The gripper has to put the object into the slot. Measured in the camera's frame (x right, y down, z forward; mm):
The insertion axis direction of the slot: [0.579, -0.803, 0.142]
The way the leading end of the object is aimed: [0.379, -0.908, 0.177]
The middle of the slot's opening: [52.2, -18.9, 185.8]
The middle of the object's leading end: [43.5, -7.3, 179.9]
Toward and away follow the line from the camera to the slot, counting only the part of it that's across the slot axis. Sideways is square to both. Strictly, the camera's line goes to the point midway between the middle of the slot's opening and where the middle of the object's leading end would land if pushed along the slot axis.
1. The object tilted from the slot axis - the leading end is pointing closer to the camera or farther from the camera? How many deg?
0 degrees
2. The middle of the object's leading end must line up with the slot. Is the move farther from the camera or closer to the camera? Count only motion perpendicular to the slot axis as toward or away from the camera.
farther
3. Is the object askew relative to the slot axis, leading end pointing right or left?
left
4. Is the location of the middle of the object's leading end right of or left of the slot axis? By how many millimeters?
right, 0.4 mm
